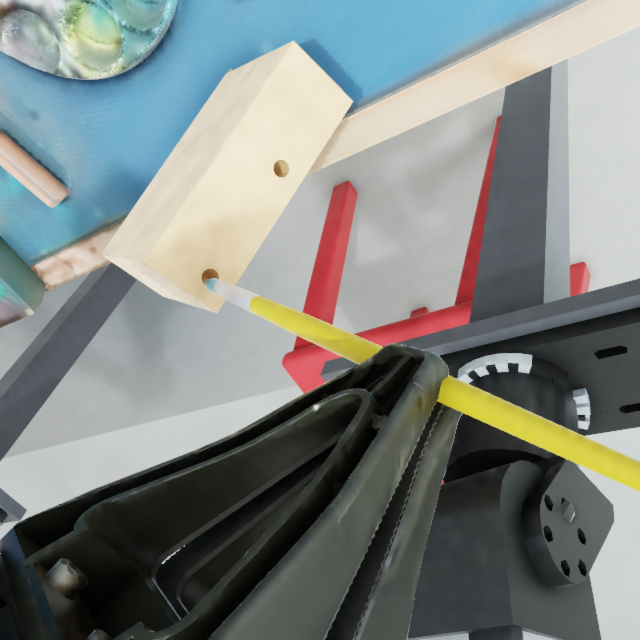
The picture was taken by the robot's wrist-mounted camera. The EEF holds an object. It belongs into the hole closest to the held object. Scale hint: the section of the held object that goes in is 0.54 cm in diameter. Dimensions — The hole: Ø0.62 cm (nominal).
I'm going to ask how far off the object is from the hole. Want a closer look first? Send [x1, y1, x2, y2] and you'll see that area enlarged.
[160, 240, 260, 340]
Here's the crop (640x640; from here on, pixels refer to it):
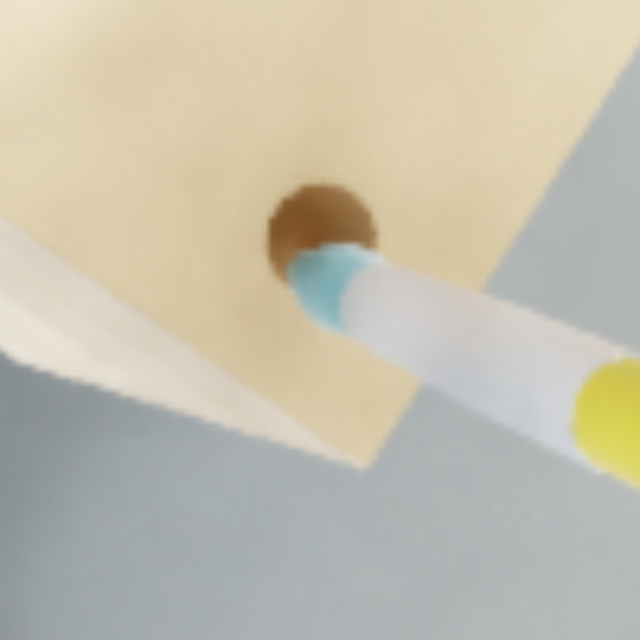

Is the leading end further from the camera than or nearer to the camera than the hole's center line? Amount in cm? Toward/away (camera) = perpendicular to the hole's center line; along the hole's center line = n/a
0.18 cm nearer

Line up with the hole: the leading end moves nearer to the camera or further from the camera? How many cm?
0.18 cm further

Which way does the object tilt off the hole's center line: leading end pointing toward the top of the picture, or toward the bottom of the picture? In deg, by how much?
4° up

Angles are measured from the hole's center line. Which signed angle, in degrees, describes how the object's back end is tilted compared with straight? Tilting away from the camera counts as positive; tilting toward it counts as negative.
-2°

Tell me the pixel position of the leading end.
(304, 271)

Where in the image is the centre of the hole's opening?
(321, 241)

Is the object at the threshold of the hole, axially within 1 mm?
No

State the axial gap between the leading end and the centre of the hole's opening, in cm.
0.31

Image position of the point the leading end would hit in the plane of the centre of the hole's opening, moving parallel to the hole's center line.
(284, 267)

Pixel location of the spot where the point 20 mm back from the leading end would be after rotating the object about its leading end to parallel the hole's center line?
(453, 303)
